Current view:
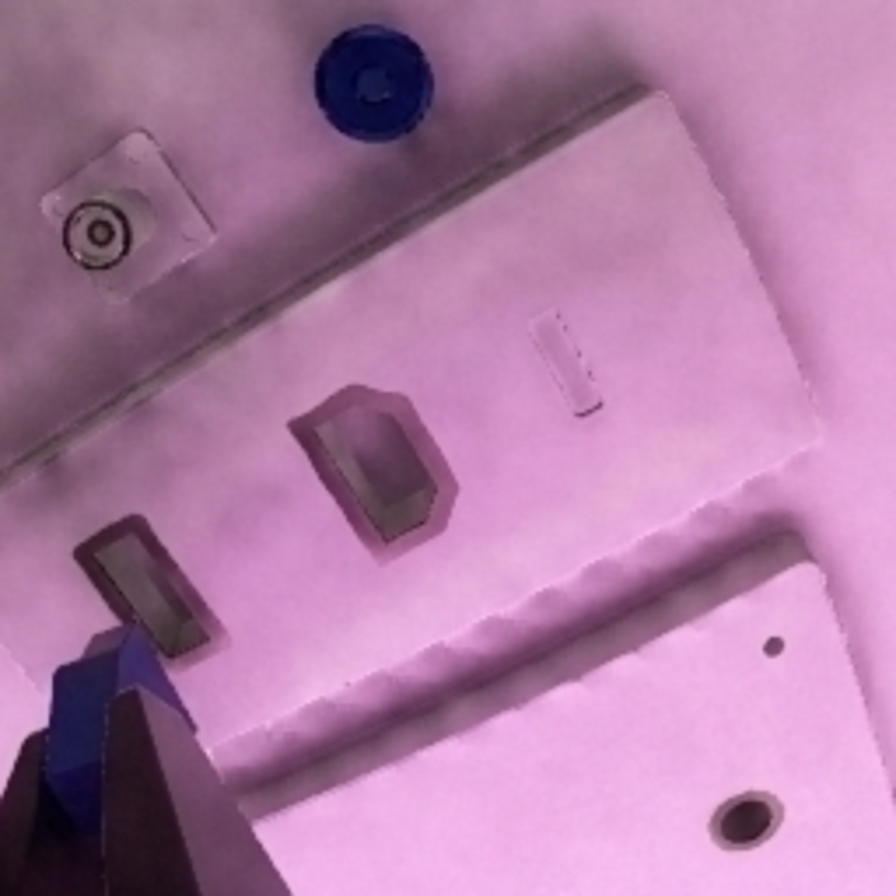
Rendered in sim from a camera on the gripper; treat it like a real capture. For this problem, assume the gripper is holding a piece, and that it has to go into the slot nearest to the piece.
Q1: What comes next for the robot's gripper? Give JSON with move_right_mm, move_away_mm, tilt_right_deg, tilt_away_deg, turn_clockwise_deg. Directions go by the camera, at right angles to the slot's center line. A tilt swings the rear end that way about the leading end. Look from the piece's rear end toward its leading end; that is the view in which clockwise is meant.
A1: {"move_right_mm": -3.7, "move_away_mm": -6.3, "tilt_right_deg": 1, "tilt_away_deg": 0, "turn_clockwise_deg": -7}
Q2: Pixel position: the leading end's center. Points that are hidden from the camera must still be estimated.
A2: (146, 682)
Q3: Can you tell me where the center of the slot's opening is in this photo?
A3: (151, 598)
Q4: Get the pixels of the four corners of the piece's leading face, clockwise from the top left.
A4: (92, 634), (135, 618), (198, 729), (156, 743)
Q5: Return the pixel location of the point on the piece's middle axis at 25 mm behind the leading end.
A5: (99, 795)
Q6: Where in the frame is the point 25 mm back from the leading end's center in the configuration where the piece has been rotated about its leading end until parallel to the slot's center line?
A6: (101, 798)
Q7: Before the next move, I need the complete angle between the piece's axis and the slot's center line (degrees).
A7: 0.9°
